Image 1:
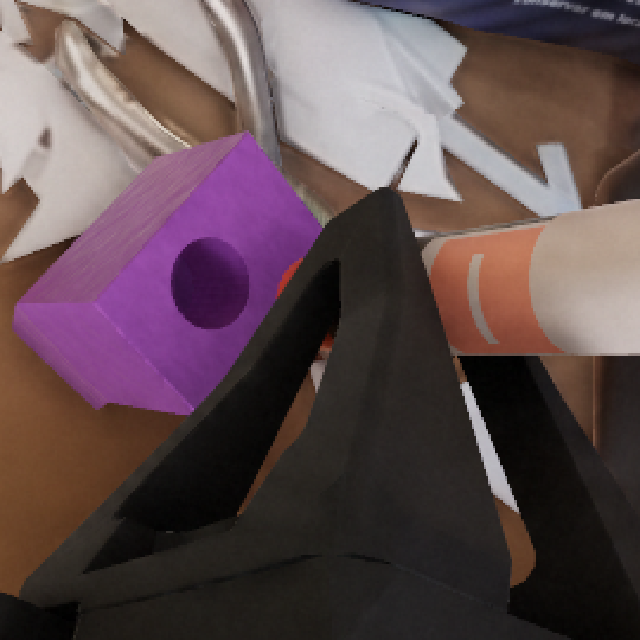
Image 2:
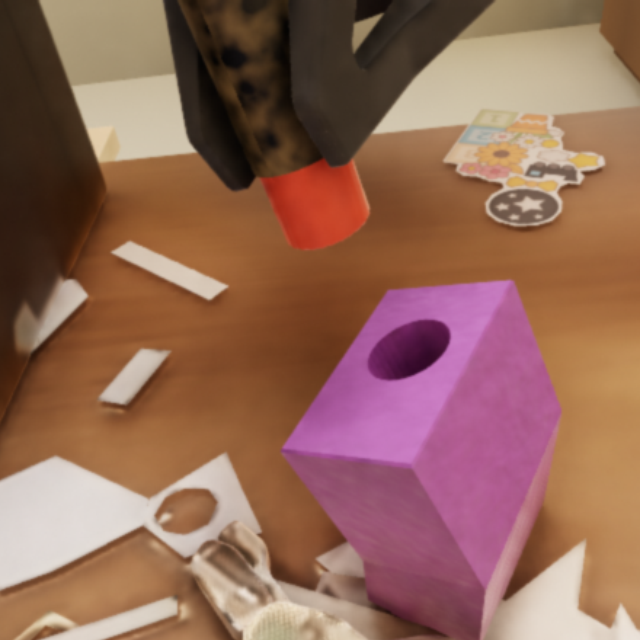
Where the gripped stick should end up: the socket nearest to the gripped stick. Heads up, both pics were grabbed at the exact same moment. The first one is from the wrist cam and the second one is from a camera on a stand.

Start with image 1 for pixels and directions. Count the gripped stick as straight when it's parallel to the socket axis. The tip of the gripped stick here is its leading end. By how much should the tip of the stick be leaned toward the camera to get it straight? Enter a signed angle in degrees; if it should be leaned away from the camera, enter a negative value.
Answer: 6.5°
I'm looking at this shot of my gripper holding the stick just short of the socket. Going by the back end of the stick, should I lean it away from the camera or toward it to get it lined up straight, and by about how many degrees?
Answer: Away from the camera, 6.5°
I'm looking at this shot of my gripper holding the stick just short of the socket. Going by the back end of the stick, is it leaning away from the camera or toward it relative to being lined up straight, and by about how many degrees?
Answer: Toward the camera, 6.5°
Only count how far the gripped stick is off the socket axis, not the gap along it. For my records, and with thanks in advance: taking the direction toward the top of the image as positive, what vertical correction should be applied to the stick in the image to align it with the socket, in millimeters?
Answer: +4.6 mm
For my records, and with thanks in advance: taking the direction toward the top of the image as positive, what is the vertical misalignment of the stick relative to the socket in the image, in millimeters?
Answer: -4.6 mm
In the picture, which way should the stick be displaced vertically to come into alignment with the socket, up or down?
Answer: Up
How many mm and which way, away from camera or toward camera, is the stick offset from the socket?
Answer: 2.3 mm away from the camera.
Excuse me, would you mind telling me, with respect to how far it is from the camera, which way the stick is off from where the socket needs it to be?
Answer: Too far from the camera
